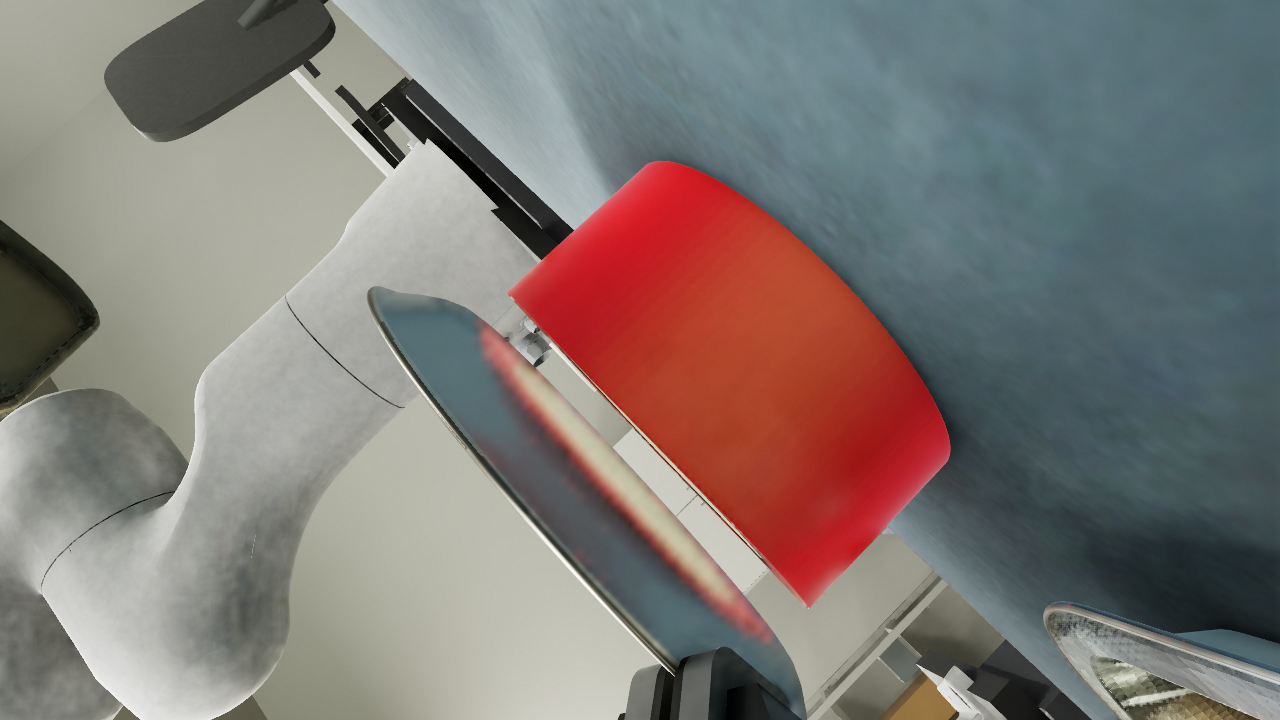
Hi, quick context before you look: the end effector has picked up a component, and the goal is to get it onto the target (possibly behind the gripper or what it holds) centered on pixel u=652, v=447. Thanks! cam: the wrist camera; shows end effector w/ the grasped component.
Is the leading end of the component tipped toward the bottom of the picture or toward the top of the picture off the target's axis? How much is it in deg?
1° down
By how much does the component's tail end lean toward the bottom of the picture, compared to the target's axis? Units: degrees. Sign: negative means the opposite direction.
-1
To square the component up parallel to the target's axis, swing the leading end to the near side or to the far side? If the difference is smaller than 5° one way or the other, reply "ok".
ok
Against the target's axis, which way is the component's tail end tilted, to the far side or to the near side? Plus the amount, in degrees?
1° to the far side
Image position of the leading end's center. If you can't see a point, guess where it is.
(628, 476)
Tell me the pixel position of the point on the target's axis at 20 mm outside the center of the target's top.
(592, 505)
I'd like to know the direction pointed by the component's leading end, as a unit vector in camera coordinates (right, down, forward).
[0.73, -0.68, 0.06]
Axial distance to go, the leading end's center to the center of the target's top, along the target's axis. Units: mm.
9 mm
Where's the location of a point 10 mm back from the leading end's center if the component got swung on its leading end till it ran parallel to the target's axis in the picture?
(597, 506)
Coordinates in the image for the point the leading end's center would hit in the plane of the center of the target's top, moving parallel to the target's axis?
(655, 450)
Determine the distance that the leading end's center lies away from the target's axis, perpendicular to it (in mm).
7
